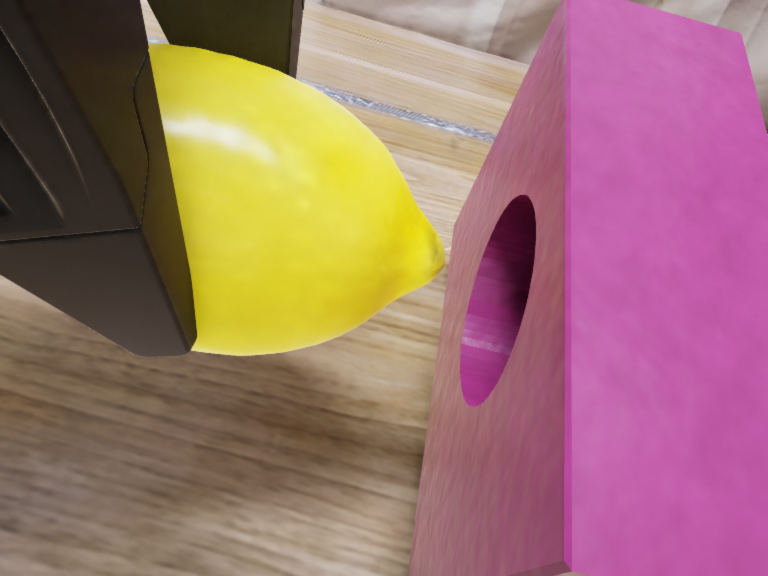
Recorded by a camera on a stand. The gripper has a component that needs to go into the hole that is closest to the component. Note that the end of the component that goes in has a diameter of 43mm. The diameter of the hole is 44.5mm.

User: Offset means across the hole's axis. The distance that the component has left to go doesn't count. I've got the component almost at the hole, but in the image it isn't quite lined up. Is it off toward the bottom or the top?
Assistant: top

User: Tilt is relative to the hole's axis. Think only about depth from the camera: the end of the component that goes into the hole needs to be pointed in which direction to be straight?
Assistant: Away from the camera

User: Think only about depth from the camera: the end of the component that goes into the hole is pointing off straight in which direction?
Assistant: Toward the camera
